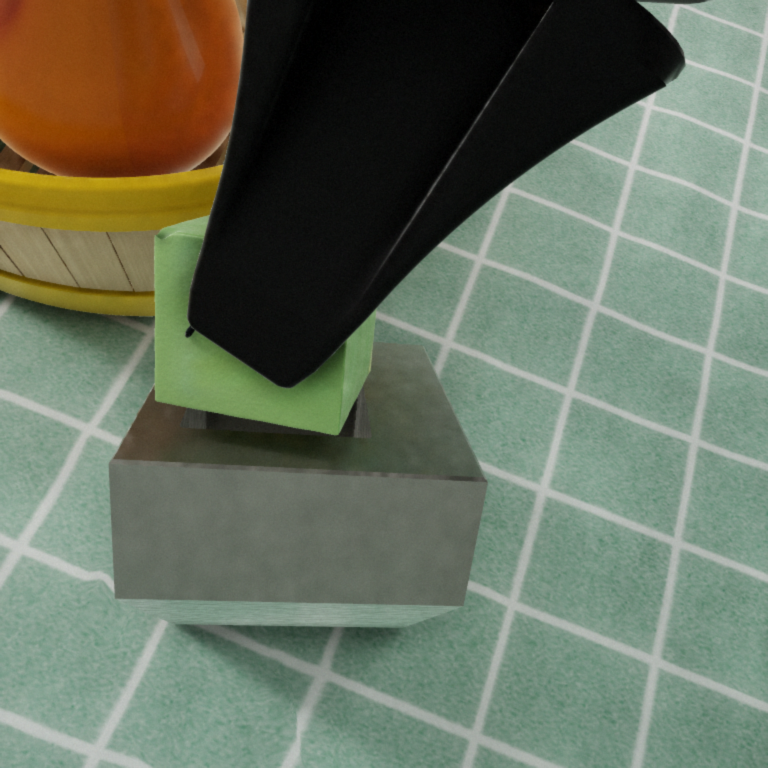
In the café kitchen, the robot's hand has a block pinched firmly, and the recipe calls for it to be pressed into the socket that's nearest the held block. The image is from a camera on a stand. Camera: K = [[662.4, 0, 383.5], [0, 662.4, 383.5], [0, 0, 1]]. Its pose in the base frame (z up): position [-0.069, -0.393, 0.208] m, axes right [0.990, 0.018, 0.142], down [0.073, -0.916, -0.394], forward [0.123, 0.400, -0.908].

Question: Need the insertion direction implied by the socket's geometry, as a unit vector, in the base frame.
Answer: [0.00, -0.70, -0.72]
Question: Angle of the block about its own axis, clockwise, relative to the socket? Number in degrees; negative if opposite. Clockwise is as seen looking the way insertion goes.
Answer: +14
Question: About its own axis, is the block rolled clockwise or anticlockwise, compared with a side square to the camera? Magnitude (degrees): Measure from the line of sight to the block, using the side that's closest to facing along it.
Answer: Clockwise, 15 deg
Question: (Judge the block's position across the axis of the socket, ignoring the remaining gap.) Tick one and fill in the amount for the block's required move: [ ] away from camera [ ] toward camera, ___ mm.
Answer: Away from camera, 10.3 mm
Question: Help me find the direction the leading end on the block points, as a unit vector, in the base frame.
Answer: [-0.01, -0.71, -0.70]
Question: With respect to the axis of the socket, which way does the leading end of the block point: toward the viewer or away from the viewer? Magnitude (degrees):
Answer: Toward, 1 deg
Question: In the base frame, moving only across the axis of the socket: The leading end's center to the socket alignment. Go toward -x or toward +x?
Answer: +x
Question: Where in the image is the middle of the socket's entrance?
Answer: (281, 394)
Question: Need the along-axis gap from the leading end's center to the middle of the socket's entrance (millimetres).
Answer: 5.8 mm
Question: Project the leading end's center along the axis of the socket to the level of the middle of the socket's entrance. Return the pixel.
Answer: (272, 414)
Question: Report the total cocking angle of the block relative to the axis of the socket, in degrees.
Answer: 1 deg
